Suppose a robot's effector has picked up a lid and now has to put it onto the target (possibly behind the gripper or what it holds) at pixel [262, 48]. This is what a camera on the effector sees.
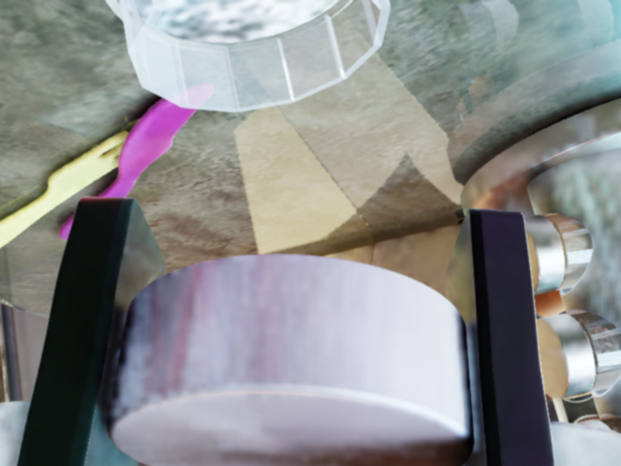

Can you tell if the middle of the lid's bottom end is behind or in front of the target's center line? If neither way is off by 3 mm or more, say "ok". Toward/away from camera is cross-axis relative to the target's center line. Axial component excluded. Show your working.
Leading end at [296, 336], target at [262, 48]
Gap along the axis ≈ 40.7 mm
Pushed straight on, it lands at [238, 59]
Its miss has a component of 6.2 px away from the viewer
Scale that way ≈ 3.75 px/mm
Offset = 6.2 / 3.75 = 1.7 mm
Final answer: ok
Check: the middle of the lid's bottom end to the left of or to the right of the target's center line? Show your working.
Leading end at [296, 336], target at [262, 48]
Gap along the axis ≈ 40.7 mm
Pushed straight on, it lands at [238, 59]
Its miss has a component of 25.5 px to the left
Scale that way ≈ 7.04 px/mm
Offset = 25.5 / 7.04 = 3.6 mm
Final answer: left
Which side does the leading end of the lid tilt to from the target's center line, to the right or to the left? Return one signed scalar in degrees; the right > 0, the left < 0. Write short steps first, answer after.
Leading end at [296, 336]
10 mm back along its center line: [292, 412]
If it were straight, that would be at [312, 414]
The difference has a component of 19.0 px to the left
At about 8.12 px/mm, that's 19.0 / 8.12 = 2.3 mm
Its tail end leans asin(2.3 / 10) = 13° that way, so its leading end points to the right
Final answer: +13
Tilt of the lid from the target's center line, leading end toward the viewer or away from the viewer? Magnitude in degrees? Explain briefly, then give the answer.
If it were straight, the lid would be seen about 81° from end-on
It's seen about 66° from end-on
Its tail end leans 81 - 66 = 15° toward the viewer, so its leading end points away from the viewer
Final answer: away, 15°
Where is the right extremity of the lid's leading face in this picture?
[465, 337]
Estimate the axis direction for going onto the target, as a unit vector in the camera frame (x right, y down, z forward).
[-0.21, -0.94, 0.26]
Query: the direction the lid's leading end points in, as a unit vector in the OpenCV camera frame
[0.04, -0.86, 0.50]
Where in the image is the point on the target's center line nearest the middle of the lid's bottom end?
[324, 328]
